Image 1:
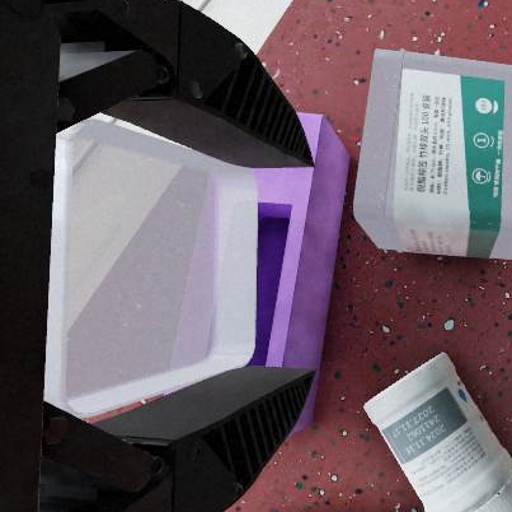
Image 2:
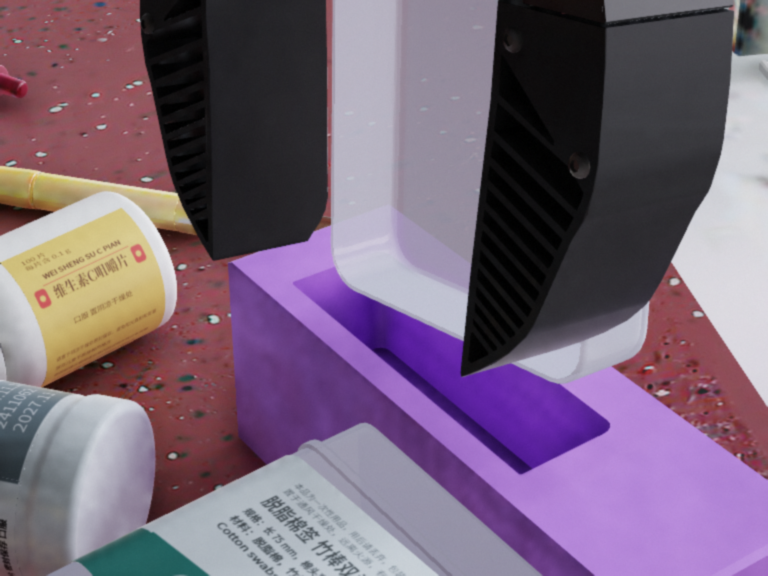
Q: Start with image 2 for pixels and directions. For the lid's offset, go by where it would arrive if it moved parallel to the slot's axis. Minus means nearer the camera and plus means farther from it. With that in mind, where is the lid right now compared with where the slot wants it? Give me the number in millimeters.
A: -7 mm
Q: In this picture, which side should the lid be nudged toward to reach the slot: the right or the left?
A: It should be nudged toward the left.
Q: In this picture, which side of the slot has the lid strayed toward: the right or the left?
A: It has strayed toward the right.
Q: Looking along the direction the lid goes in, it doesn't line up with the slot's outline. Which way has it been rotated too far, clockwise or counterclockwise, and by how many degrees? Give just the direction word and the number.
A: counterclockwise 4
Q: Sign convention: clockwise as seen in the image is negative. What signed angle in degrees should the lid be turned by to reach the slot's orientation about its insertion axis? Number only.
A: -4
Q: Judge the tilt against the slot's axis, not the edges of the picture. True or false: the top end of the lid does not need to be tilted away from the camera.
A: True
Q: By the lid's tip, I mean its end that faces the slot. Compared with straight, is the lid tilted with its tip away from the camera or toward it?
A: It's tilted with its tip toward the camera.
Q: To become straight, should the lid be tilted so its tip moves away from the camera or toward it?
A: It should be tilted so its tip moves away from the camera.
